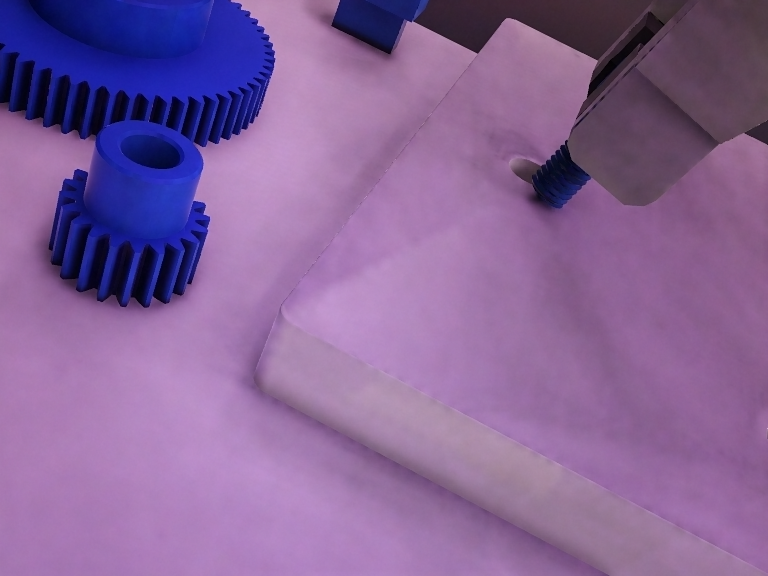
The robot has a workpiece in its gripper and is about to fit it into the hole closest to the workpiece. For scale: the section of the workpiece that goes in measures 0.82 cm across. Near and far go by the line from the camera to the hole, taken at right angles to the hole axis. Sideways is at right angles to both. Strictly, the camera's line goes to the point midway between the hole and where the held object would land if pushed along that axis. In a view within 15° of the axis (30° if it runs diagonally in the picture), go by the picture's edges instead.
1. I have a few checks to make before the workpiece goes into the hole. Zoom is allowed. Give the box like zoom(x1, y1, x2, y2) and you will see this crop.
zoom(460, 140, 610, 290)
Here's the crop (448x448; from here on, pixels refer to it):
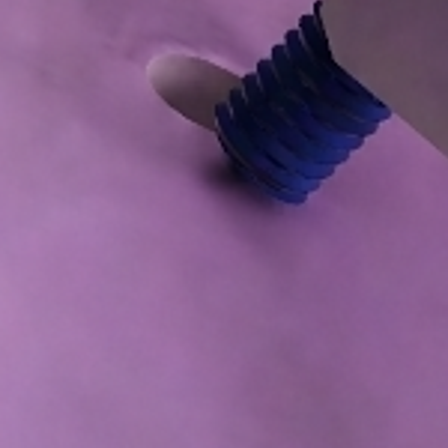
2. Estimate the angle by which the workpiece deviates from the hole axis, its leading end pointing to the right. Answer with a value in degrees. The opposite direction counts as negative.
-15
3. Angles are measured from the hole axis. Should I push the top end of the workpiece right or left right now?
Left
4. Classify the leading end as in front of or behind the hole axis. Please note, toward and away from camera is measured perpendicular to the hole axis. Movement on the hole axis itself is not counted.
In front
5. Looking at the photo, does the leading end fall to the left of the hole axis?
No
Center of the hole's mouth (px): (212, 94)
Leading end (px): (257, 156)
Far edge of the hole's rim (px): (227, 68)
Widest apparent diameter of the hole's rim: 138 px
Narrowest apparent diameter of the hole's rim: 61 px
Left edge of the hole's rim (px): (150, 62)
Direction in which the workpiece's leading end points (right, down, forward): [-0.58, 0.61, 0.54]
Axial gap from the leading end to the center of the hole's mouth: 1 mm
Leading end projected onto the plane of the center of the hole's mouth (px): (248, 173)
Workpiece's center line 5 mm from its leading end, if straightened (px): (293, 91)
